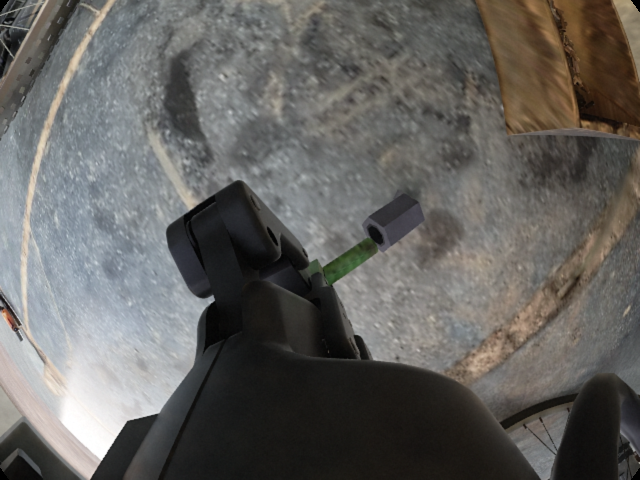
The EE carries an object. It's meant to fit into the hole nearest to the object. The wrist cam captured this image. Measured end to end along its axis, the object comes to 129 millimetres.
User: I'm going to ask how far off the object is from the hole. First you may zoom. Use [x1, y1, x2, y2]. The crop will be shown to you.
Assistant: [330, 200, 430, 300]
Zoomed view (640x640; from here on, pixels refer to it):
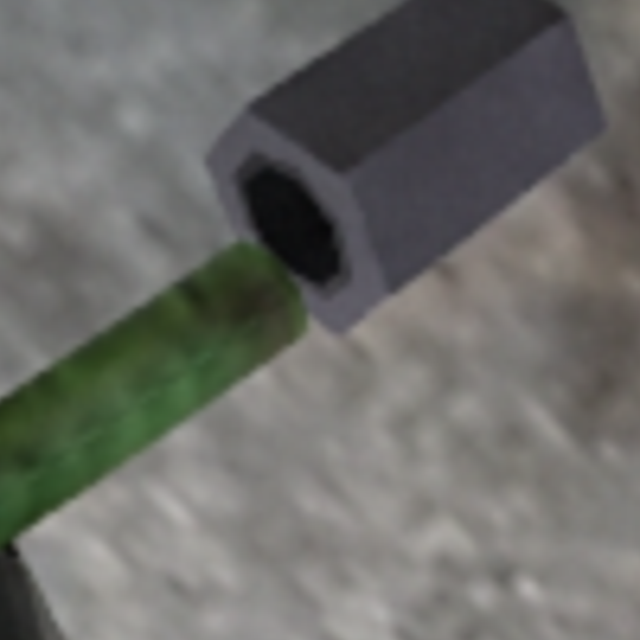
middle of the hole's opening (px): [291, 225]
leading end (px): [276, 285]
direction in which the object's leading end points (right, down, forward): [0.82, -0.52, 0.24]
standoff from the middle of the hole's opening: 6 mm
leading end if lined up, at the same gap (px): [253, 252]
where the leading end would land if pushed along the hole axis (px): [314, 257]
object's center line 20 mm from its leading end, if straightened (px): [131, 388]
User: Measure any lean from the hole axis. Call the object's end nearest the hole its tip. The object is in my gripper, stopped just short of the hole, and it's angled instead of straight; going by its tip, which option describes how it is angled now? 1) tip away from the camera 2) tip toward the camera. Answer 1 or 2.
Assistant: 2
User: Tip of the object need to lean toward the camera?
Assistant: No
